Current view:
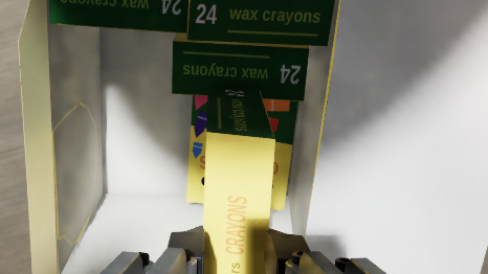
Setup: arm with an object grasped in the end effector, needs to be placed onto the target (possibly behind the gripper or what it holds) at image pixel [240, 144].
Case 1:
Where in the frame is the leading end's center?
[230, 174]
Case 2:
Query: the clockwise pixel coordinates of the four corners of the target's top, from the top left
[193, 71], [301, 81], [283, 210], [185, 201]
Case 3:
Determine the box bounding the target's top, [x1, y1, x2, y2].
[185, 71, 301, 210]
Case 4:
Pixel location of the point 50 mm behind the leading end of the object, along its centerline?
[227, 222]
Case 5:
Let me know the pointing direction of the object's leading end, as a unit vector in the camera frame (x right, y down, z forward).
[0.05, -0.28, 0.96]
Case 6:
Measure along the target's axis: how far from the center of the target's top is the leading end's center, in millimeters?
68.6 mm
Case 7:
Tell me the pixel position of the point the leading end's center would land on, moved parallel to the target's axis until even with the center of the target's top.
[230, 124]
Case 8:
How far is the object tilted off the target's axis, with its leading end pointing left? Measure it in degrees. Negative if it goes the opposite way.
-0.6
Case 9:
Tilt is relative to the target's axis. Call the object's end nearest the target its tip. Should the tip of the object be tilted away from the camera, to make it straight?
No
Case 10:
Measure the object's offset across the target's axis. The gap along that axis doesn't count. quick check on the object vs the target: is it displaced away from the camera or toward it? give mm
toward the camera, 14.3 mm
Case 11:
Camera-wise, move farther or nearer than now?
Farther
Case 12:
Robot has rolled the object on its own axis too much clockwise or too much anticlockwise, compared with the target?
anticlockwise
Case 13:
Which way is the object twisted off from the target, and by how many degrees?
Counterclockwise, 2.5°
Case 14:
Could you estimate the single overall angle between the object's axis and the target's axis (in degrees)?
3.5 degrees
